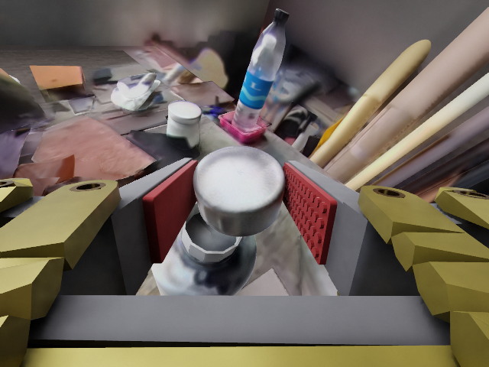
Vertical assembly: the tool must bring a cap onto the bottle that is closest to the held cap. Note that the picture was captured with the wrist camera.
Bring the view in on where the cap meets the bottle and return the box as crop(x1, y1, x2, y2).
crop(140, 120, 310, 290)
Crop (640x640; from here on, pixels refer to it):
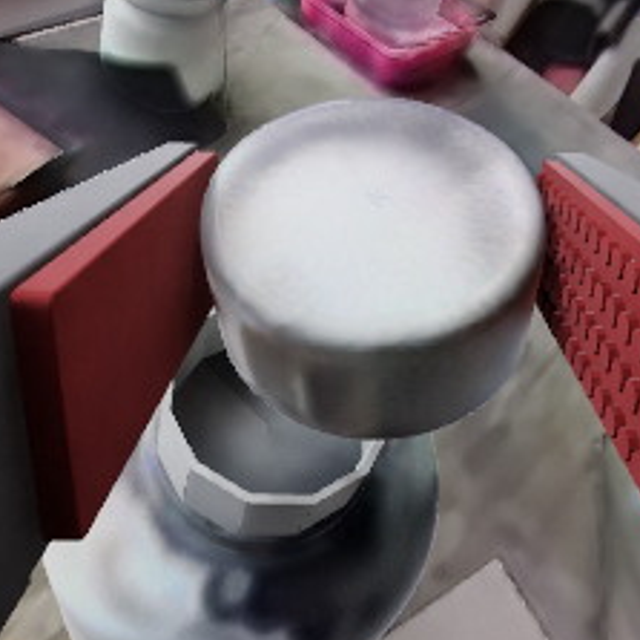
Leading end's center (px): [375, 297]
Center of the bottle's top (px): [282, 388]
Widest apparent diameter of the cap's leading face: 310 px
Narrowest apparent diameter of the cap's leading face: 254 px
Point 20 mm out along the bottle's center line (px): [305, 329]
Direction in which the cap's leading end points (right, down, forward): [-0.03, 0.65, 0.76]
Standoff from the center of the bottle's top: 28.1 mm
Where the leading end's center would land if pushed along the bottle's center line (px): [334, 382]
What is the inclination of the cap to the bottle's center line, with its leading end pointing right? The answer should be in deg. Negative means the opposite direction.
14.5
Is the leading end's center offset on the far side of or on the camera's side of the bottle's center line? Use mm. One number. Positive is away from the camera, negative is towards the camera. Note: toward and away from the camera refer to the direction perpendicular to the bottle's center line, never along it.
5.4
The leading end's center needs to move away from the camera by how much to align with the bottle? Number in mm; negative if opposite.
-5.4
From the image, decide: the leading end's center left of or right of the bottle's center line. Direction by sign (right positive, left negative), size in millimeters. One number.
8.2
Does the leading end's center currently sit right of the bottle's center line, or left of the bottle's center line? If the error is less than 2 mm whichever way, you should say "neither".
Right
